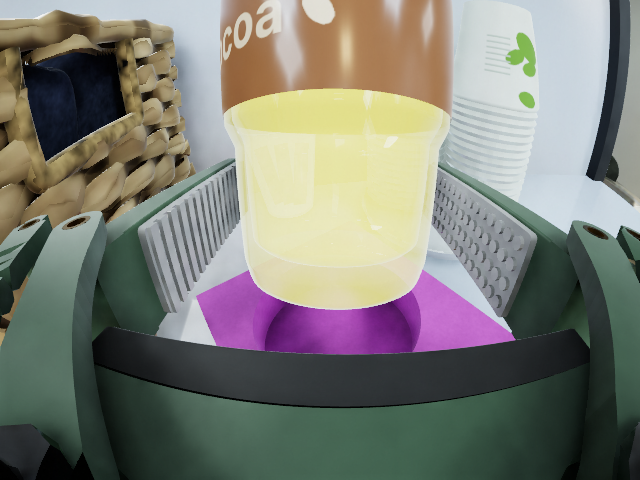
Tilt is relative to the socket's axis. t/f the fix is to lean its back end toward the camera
true

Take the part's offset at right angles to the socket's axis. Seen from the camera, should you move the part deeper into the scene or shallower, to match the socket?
Shallower

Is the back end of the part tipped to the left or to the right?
right

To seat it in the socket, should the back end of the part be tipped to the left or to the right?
left
